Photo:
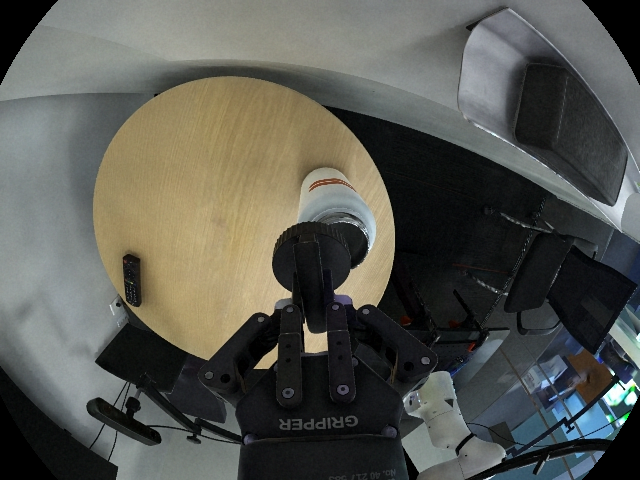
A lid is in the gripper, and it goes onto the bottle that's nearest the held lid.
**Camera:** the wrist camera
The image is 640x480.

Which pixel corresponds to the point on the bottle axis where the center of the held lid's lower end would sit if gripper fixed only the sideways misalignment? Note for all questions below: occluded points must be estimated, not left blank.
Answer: [342, 255]

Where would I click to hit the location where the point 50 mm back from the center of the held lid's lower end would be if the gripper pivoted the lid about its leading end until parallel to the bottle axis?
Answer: [312, 286]

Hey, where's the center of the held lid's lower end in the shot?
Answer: [311, 254]

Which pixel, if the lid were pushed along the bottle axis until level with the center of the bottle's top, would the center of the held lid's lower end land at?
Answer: [311, 247]

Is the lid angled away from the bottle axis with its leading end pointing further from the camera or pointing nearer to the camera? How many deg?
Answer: nearer, 6 deg

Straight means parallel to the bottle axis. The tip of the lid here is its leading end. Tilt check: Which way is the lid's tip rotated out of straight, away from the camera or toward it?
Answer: The tip is rotated 6° toward the camera.

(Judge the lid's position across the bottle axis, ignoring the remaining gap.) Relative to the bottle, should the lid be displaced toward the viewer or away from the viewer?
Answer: Away from the viewer

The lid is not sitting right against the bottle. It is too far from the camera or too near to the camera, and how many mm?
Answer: Too near to the camera, by 6.0 mm.

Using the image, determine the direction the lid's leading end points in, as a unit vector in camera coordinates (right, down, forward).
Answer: [-0.06, -0.52, 0.86]

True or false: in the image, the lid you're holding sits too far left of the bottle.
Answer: True

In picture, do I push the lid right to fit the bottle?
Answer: Yes
